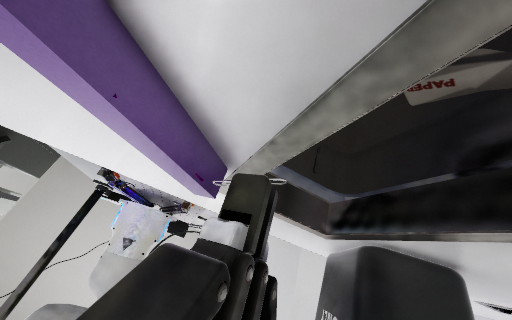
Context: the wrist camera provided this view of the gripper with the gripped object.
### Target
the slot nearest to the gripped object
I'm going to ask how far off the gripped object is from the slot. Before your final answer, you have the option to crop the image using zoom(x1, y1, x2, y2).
zoom(150, 130, 250, 230)
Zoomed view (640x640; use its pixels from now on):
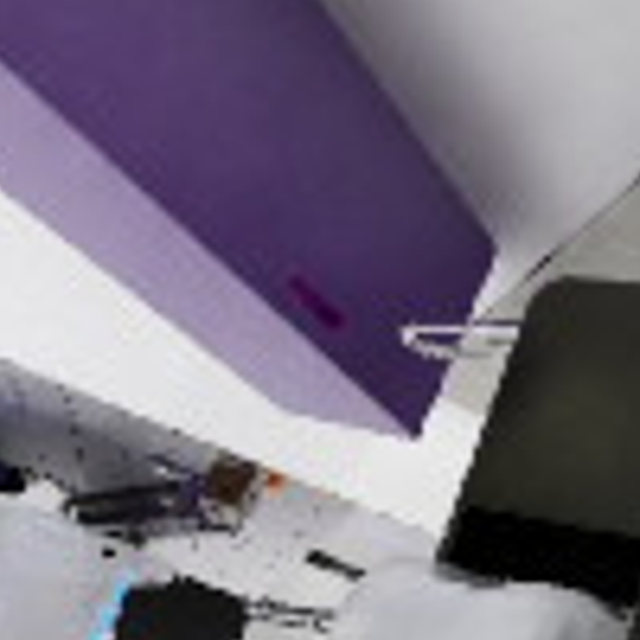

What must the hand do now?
Swing the gripped object's back end 10.1° toward the bottom of the picture, pivoting on its leading end. Shift the gripped object 2 mm toward the top of the picture. Then slide it straight in.
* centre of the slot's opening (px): (317, 305)
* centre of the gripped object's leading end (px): (406, 342)
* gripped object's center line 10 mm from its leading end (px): (495, 340)
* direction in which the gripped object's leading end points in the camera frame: [-0.93, 0.06, 0.35]
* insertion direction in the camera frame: [-0.92, -0.12, 0.36]

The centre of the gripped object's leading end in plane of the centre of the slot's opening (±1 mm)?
no
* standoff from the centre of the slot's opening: 11 mm
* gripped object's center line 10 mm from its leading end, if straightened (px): (494, 359)
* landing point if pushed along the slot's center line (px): (313, 324)
